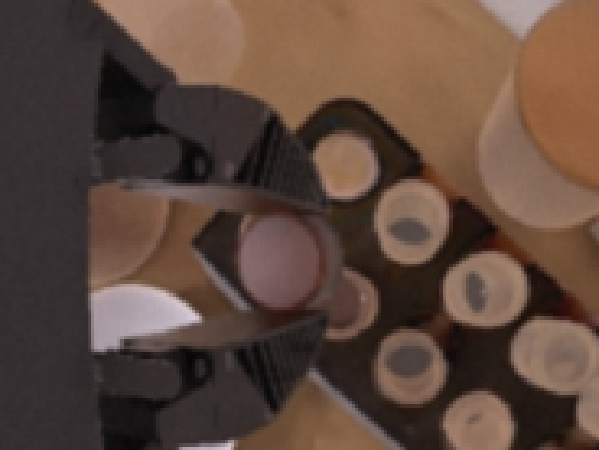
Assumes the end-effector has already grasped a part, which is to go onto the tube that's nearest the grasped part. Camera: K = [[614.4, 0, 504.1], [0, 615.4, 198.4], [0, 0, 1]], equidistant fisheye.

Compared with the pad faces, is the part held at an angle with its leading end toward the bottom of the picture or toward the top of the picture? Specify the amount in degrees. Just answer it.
1° up

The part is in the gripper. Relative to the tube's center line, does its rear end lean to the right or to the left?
left

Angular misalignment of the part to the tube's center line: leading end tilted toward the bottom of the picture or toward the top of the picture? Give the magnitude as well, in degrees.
6° up

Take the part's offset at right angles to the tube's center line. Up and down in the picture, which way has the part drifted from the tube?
Up

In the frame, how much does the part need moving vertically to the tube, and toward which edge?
13 mm, toward the bottom edge
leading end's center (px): (299, 260)
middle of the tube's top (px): (333, 302)
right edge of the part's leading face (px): (344, 262)
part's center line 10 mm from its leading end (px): (285, 261)
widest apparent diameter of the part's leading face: 99 px
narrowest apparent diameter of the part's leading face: 88 px
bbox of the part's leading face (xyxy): [256, 211, 344, 308]
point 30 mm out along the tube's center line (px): (324, 302)
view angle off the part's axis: 24°
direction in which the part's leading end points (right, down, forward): [0.08, 0.06, 0.99]

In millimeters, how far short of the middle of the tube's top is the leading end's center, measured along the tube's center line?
Can't tell exactly when looking along the axis: probably 30 to 54 mm. A look from the side would help.
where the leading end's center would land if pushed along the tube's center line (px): (315, 267)
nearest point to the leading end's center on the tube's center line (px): (321, 302)
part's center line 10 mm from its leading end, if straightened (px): (294, 257)
